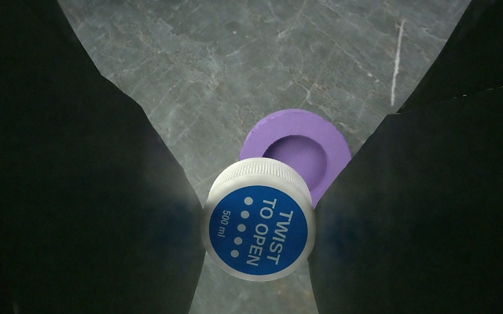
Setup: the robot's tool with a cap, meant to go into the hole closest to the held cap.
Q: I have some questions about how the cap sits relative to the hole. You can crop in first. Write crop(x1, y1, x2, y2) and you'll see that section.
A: crop(130, 50, 390, 310)
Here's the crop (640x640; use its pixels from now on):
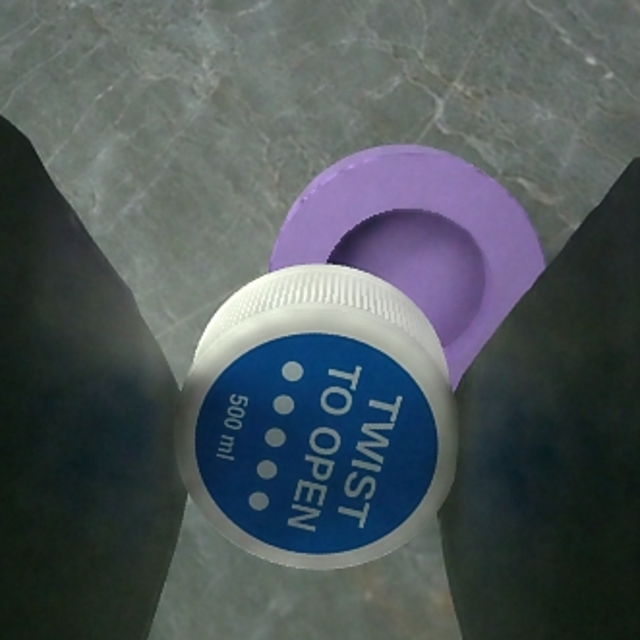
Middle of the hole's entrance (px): [406, 293]
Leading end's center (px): [319, 386]
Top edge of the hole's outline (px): [409, 208]
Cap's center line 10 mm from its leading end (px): [317, 423]
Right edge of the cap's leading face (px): [447, 388]
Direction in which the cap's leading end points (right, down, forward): [0.05, -0.25, 0.97]
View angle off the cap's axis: 23°
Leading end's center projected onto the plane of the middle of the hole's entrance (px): [328, 272]

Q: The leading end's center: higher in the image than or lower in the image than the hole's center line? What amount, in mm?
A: 4.0 mm higher

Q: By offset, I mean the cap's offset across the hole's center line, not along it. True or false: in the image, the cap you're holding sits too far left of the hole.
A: True

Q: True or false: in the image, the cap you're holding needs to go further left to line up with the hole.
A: False
